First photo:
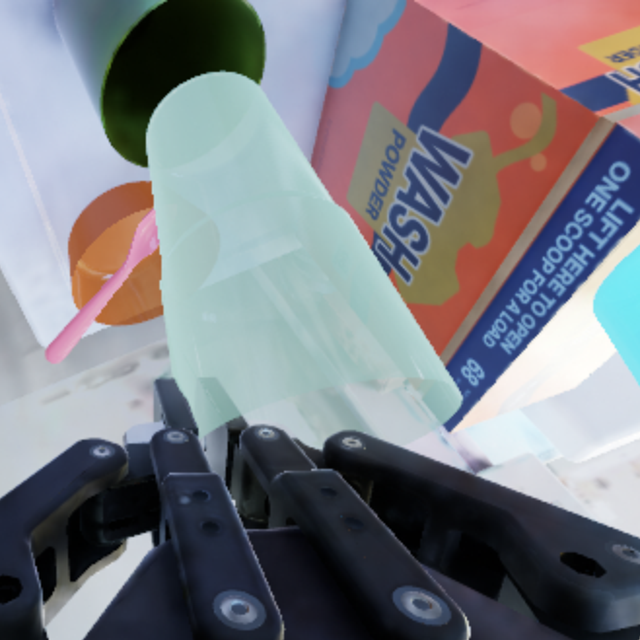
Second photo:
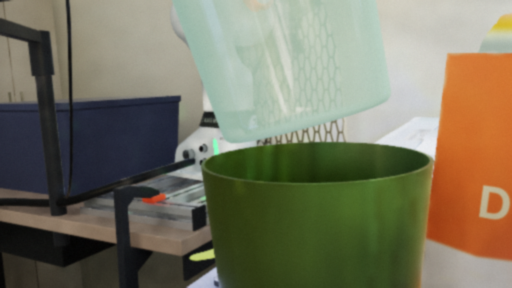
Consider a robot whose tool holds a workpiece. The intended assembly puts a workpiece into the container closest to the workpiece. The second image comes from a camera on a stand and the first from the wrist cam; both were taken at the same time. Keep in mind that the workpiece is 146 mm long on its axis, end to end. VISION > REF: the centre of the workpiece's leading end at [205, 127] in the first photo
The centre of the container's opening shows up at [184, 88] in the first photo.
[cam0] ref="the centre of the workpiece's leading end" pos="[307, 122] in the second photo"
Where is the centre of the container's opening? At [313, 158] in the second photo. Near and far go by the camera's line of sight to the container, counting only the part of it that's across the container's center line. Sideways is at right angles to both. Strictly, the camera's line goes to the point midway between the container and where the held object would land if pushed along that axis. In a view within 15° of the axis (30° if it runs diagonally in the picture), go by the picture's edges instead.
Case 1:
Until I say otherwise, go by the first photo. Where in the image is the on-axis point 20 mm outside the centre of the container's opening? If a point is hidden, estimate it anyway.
[204, 112]
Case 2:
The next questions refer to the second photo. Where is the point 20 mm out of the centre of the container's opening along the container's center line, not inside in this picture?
[311, 100]
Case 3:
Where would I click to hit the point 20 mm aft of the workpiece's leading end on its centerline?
[290, 60]
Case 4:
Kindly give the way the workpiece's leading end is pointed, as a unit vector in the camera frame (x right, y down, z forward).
[0.27, 0.96, 0.08]
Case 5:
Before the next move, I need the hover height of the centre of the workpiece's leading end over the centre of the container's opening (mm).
14
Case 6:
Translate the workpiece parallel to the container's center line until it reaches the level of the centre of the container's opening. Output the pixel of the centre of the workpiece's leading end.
[308, 165]
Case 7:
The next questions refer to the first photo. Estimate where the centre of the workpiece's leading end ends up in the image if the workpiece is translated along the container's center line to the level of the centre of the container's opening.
[191, 111]
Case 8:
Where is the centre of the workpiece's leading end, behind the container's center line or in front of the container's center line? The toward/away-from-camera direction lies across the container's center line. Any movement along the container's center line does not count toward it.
Behind
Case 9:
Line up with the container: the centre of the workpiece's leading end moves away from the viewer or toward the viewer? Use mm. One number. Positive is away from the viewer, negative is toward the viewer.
-12
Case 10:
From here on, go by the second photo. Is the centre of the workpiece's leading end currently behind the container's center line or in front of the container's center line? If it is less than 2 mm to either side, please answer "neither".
In front
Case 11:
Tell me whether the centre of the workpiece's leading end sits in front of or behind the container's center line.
In front
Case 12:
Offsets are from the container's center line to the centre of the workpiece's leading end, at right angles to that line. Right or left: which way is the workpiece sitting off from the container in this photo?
left
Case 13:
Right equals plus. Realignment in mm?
2 mm
